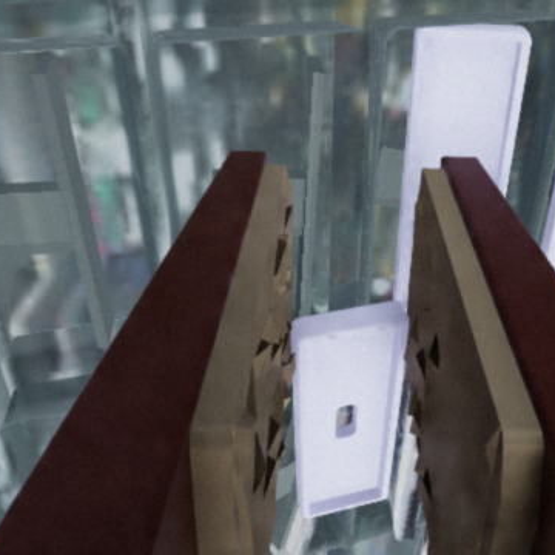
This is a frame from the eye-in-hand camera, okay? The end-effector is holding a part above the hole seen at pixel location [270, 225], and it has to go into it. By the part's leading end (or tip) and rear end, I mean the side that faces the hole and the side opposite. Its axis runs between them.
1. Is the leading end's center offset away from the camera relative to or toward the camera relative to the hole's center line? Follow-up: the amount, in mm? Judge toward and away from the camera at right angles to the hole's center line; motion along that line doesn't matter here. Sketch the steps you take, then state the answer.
Leading end at [342, 411], hole at [270, 225]
Gap along the axis ≈ 9.9 mm
Pushed straight in, it lands at [320, 356]
Its miss has a component of 139.1 px away from the camera
Scale that way ≈ 6.37 px/mm
Offset = 139.1 / 6.37 = 21.8 mm
Answer: Away, 21.8 mm
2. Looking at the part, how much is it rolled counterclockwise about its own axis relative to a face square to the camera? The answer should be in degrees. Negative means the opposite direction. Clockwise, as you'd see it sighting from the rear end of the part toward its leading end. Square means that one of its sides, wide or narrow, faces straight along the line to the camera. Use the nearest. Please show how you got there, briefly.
Across its leading end, its midline runs from [293, 421] to [390, 400]
Square to the camera, that would run from [294, 427] to [389, 394]
So it's rolled about 12° clockwise
Answer: -12
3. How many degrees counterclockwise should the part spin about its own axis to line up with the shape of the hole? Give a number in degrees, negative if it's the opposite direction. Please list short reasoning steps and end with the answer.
Across its leading end, its midline runs from [293, 421] to [390, 400]
Matched to the hole, that would run from [293, 420] to [389, 401]
So it's rolled about 2° counterclockwise
Answer: -2
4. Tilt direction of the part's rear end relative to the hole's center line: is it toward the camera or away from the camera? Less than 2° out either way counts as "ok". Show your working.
Leading end at [342, 411]
10 mm back along its center line: [366, 483]
If it were straight, that would be at [369, 477]
The difference has a component of 5.5 px away from the camera
At about 5.35 px/mm, that's 5.5 / 5.35 = 1.0 mm
Its rear end leans asin(1.0 / 10) = 6° that way, so its leading end points toward the camera
Answer: Away
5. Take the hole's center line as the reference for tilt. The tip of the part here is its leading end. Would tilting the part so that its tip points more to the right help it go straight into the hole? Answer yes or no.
no
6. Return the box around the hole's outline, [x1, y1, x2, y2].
[144, 30, 370, 377]
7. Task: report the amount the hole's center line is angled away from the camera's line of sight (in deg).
34°
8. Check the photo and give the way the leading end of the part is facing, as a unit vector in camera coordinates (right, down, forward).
[-0.27, -0.67, 0.69]
